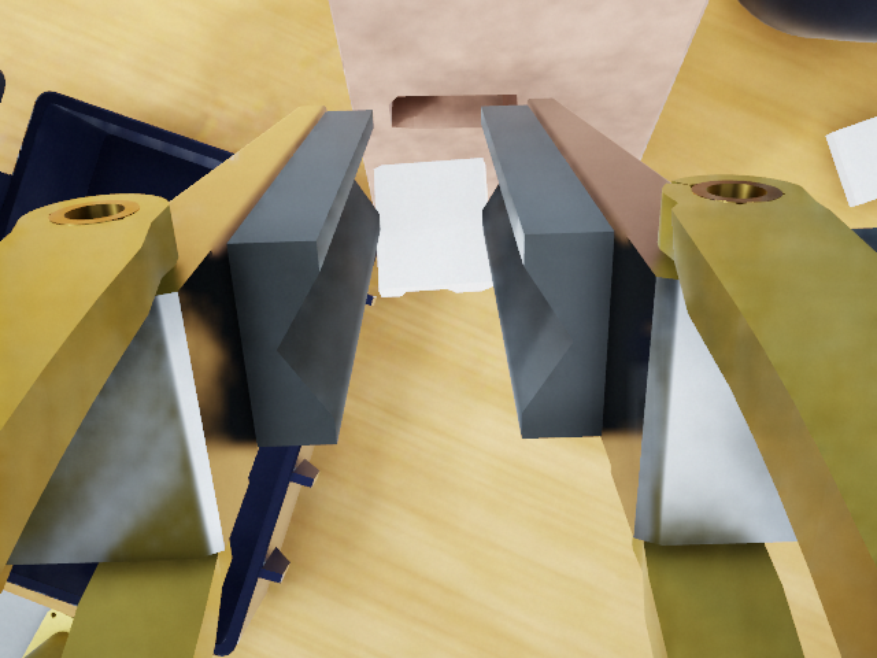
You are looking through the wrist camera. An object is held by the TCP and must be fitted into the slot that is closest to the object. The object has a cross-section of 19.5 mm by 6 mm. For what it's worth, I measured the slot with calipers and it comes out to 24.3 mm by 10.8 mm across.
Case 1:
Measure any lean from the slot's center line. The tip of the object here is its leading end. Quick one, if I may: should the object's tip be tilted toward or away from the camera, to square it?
Away
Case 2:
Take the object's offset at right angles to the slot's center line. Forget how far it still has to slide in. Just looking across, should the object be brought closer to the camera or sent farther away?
farther away
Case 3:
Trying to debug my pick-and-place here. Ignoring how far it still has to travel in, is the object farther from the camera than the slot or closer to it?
Closer
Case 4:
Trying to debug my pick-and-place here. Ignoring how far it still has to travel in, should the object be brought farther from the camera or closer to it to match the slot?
Farther
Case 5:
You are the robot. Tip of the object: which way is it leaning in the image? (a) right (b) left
b
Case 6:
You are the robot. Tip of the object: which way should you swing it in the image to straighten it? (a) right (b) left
a
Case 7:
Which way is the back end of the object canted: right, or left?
It's canted right.
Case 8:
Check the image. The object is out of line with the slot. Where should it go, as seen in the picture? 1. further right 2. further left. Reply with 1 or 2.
1
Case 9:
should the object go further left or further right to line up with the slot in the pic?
further right
